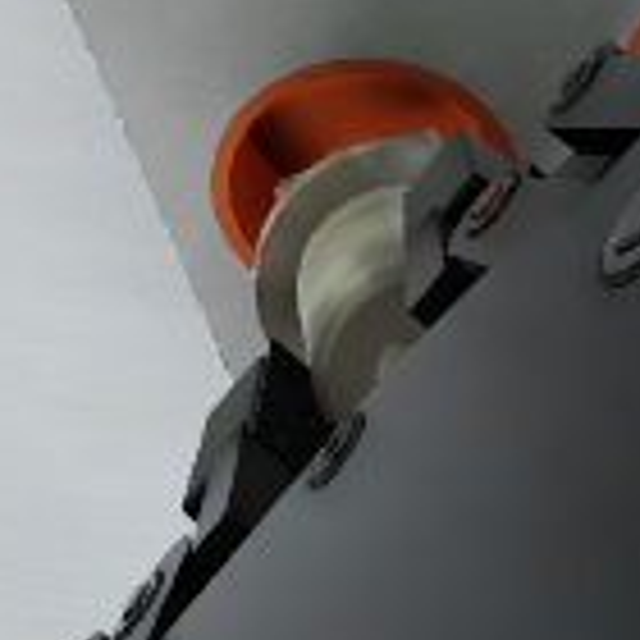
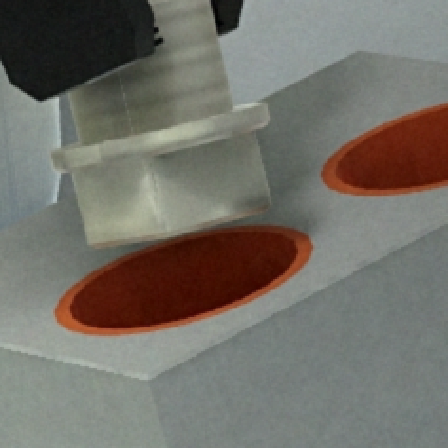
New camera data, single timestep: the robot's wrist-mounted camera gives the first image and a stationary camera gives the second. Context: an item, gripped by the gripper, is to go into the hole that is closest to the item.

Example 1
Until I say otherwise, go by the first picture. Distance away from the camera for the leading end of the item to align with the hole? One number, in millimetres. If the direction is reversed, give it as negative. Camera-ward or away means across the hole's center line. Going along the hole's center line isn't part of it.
0.3

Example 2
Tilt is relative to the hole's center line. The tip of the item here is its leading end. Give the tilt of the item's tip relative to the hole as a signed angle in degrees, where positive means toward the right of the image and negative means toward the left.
-7°

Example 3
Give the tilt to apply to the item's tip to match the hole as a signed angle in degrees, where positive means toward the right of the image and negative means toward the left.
+7°

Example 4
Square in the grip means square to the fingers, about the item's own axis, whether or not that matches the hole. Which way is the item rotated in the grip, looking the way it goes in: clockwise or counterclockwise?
clockwise

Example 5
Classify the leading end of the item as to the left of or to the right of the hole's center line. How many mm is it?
1.6 mm right

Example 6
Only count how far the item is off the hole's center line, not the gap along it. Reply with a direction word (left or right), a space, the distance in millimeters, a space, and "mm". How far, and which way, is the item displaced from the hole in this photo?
right 1.6 mm

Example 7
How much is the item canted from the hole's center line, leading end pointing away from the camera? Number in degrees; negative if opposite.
14

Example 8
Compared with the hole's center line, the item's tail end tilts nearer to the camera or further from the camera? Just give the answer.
Nearer
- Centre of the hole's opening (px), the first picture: x=365, y=191
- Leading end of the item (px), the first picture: x=380, y=225
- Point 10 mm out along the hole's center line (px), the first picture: x=366, y=253
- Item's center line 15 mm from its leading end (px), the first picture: x=404, y=294
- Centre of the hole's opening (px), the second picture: x=183, y=279
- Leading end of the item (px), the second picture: x=180, y=229
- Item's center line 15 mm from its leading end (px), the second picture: x=153, y=111
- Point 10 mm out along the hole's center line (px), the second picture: x=161, y=205
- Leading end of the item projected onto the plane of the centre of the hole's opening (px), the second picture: x=193, y=274
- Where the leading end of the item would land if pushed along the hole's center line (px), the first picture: x=379, y=188
